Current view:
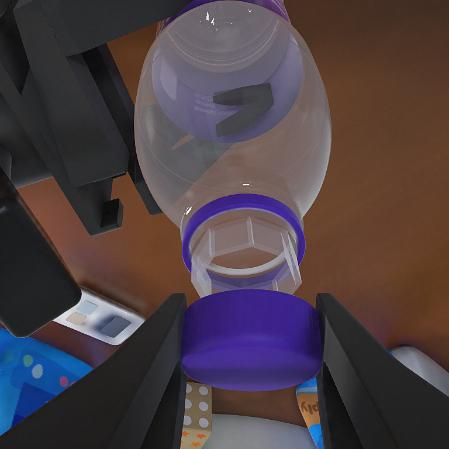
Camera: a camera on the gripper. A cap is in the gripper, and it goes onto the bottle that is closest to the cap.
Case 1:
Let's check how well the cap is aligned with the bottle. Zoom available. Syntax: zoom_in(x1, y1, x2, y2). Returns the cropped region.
zoom_in(140, 200, 350, 410)
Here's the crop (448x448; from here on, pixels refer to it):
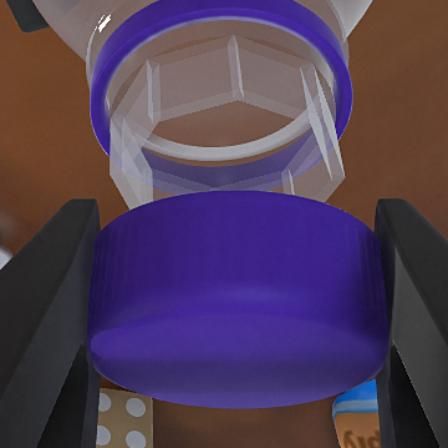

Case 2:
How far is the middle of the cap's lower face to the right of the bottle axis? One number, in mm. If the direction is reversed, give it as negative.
0.0

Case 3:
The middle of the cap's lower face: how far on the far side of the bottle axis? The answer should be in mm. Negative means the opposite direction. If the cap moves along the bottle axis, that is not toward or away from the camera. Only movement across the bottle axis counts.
5.2

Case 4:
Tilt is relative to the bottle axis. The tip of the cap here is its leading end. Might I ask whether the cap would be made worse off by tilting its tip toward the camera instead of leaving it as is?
Yes

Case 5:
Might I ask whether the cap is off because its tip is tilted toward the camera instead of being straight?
Yes

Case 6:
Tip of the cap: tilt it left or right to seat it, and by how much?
Left by 4.4°

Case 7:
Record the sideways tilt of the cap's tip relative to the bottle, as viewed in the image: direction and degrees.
Right, 4.4°

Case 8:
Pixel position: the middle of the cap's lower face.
(235,256)

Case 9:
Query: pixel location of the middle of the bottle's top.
(228,177)

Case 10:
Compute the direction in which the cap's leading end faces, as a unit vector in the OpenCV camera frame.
[0.02, -0.82, 0.57]

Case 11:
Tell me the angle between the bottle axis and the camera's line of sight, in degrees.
47.8 degrees

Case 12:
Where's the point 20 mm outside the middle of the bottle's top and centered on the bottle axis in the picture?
(243,341)

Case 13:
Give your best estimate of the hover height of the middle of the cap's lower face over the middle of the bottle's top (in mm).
6.3 mm

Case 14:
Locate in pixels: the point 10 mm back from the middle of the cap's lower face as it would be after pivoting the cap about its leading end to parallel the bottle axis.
(243,339)

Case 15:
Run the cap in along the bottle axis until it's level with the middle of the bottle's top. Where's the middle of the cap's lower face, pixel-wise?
(231,209)

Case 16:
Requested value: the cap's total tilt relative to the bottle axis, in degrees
14.2 degrees
